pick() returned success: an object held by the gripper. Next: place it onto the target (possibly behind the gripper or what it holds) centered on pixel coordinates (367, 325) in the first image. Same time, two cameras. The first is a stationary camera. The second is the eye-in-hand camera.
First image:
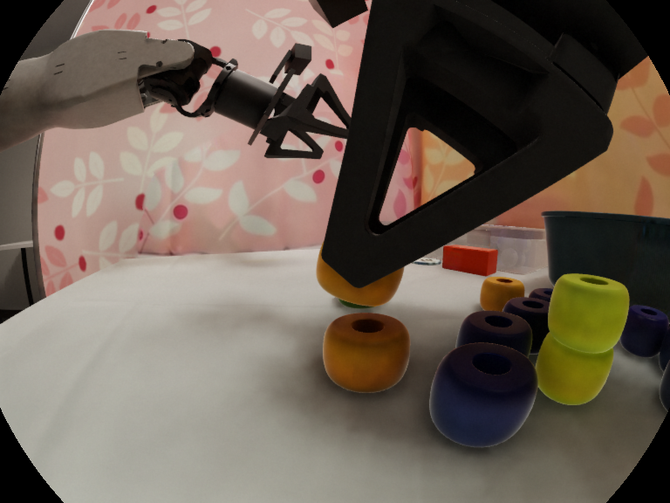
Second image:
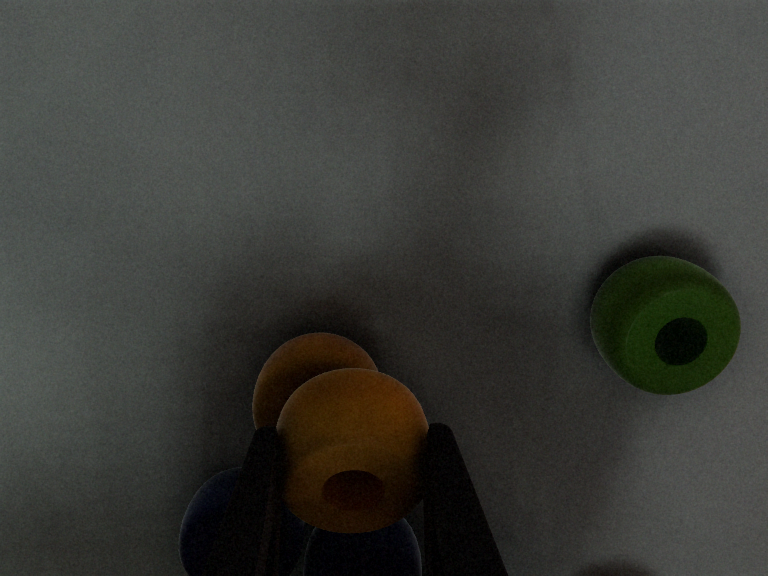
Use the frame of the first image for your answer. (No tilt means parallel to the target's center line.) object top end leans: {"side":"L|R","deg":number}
{"side":"R","deg":15}
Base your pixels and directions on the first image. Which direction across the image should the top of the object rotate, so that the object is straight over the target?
Left
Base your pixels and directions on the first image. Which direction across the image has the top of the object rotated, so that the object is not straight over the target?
Right
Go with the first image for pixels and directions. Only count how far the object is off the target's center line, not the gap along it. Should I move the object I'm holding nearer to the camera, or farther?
I should move it nearer.
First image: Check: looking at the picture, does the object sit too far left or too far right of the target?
Too far left
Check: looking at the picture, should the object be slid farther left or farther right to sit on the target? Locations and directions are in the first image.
Farther right
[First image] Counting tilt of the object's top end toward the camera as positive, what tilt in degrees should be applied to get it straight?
-2°
